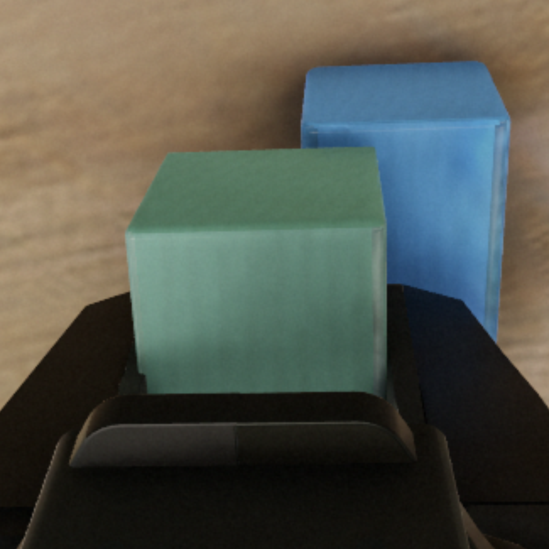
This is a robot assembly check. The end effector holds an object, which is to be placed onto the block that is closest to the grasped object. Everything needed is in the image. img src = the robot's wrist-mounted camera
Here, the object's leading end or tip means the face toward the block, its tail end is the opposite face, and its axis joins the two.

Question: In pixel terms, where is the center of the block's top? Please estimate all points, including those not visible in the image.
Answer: (402, 306)
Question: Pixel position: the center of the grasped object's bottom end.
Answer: (278, 340)
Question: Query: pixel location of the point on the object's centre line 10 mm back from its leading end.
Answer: (276, 374)
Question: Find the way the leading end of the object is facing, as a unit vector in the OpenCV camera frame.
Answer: [0.04, -0.32, 0.95]
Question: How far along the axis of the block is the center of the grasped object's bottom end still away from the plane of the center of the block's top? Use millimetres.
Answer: 2.9 mm
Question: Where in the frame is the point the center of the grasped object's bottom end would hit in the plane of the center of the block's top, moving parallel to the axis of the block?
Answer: (278, 330)
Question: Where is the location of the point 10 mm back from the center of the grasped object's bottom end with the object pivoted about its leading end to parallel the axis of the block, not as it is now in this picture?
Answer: (276, 378)
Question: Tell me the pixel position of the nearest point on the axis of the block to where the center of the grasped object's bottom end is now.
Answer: (404, 316)
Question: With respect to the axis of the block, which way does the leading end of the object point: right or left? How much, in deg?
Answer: left, 1°
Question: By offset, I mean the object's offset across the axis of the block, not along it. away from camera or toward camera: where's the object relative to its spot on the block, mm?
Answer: away from camera, 3.2 mm
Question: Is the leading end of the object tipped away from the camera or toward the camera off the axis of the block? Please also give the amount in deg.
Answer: away, 4°
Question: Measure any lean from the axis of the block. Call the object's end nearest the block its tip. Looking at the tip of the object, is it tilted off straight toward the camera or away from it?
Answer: Away
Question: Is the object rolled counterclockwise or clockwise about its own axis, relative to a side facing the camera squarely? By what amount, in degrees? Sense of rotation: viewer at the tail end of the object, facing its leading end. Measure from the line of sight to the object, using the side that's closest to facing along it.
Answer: counterclockwise, 5°
